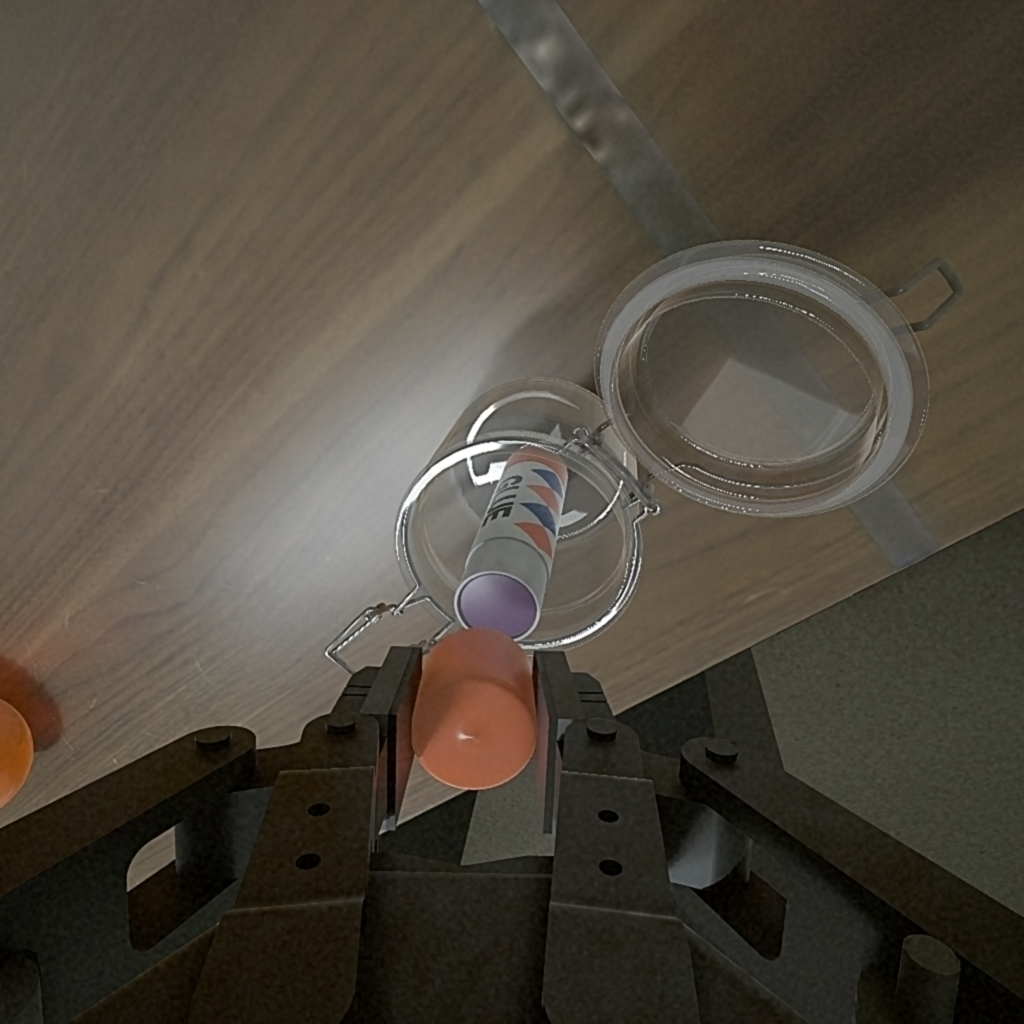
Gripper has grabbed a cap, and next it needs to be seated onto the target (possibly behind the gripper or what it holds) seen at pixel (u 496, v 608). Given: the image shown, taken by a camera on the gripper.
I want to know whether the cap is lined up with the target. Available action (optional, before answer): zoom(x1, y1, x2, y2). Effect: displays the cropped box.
zoom(320, 490, 690, 860)
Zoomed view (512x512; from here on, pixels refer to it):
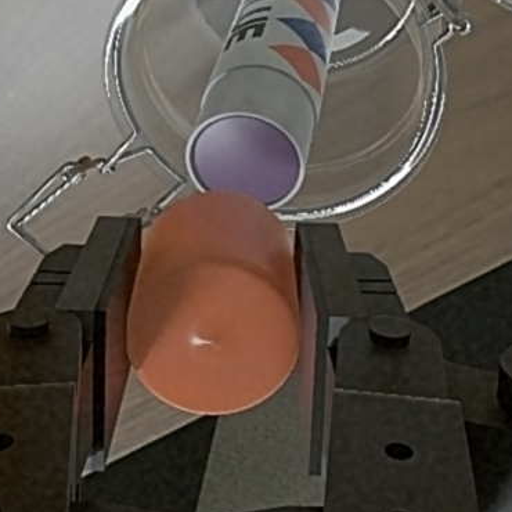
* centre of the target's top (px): [244, 163]
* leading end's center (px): [217, 261]
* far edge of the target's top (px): [230, 209]
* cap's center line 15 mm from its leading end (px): [215, 306]
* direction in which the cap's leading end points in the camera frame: [-0.02, -0.23, 0.97]
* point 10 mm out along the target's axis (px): [235, 192]
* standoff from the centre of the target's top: 30.5 mm
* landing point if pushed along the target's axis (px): [246, 163]
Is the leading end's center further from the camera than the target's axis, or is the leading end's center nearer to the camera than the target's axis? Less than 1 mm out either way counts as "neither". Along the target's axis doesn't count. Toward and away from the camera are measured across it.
neither
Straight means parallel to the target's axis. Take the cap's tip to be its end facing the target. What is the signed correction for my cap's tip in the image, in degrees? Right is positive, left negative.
6°
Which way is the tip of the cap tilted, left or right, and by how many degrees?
Left, 6 degrees
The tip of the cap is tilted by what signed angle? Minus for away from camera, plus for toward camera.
-15°
